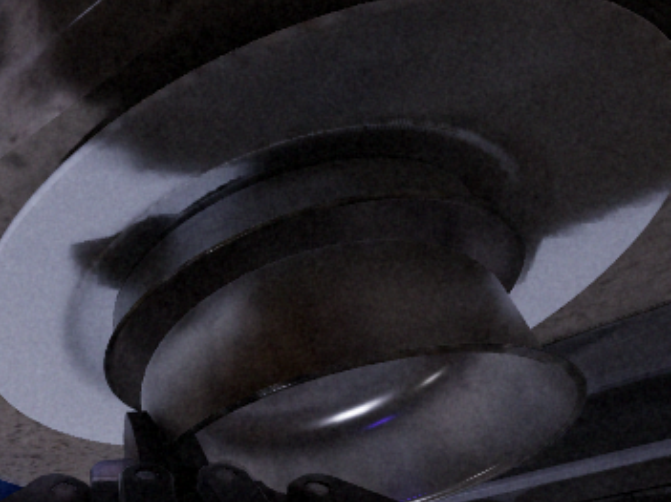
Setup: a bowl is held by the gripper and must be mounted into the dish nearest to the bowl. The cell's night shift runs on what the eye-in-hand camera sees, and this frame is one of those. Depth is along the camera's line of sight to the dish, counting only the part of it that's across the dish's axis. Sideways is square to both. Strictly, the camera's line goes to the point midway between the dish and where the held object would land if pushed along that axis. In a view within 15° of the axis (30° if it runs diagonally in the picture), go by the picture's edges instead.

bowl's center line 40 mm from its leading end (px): [337, 462]
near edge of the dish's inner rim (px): [257, 233]
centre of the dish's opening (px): [294, 343]
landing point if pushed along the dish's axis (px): [289, 320]
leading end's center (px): [298, 349]

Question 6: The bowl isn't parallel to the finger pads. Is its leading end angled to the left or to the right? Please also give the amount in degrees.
left, 4 deg
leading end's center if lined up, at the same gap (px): [303, 371]

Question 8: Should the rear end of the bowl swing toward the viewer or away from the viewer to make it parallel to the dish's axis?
away

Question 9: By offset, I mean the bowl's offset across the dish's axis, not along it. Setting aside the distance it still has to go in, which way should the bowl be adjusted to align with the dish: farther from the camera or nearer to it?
Farther

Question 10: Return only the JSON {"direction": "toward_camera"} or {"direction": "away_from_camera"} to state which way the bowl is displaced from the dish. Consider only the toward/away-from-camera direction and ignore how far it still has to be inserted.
{"direction": "toward_camera"}
